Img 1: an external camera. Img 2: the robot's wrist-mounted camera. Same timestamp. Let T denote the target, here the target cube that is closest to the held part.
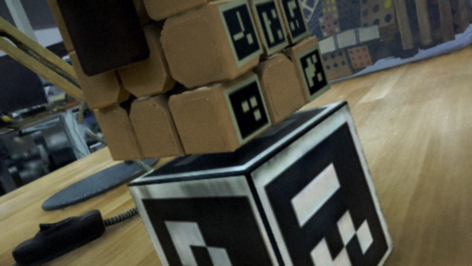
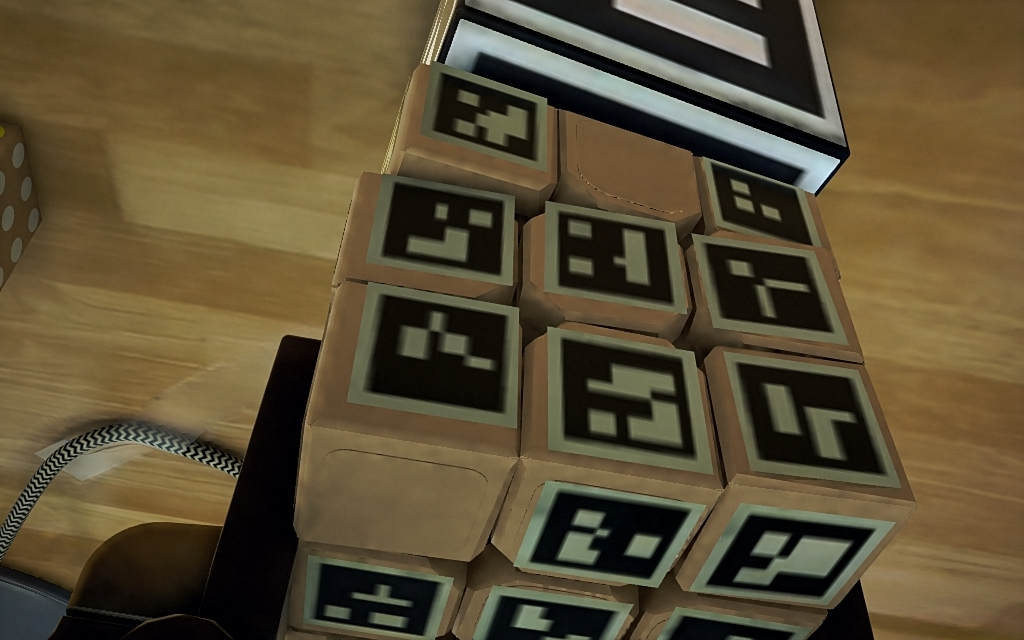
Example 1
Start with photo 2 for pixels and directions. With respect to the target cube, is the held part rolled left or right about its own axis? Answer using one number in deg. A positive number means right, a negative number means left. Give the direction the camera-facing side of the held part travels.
-1

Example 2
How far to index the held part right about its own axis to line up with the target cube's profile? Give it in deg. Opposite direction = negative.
1

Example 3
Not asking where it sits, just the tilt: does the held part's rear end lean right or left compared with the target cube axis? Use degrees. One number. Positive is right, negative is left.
2

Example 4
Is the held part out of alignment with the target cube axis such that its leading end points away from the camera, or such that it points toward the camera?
away

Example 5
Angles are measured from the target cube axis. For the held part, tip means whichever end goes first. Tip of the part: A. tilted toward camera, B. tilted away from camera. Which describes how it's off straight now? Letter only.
B

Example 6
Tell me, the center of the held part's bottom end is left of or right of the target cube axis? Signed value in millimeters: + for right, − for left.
-3.2

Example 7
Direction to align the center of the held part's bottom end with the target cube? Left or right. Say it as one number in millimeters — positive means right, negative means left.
3.2

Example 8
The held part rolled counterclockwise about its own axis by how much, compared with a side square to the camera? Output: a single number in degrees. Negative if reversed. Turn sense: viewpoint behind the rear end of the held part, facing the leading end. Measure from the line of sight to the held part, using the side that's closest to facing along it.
-19

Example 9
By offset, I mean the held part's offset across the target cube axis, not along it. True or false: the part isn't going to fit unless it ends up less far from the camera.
True

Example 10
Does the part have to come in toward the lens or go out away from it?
in
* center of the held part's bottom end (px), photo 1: (224, 125)
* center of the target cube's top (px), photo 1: (236, 141)
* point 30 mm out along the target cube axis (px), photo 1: (203, 56)
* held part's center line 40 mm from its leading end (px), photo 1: (185, 9)
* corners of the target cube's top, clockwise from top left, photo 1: (124, 184), (231, 125), (348, 99), (246, 171)
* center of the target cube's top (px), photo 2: (578, 231)
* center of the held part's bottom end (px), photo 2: (553, 276)
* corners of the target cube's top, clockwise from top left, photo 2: (454, 4), (856, 154), (664, 388), (353, 294)
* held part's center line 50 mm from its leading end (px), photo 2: (540, 574)
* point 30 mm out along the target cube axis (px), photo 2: (568, 390)
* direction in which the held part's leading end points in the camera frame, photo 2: [0.06, -0.70, 0.71]
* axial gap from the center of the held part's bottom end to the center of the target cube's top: 5.9 mm
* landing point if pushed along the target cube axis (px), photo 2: (555, 248)
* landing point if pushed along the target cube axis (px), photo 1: (230, 141)

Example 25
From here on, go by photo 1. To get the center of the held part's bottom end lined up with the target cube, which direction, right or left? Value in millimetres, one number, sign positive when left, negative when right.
-2.0

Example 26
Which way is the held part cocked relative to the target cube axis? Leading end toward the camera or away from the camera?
away

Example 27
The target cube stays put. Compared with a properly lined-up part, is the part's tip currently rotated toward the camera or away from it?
The tip is rotated 3° away from the camera.
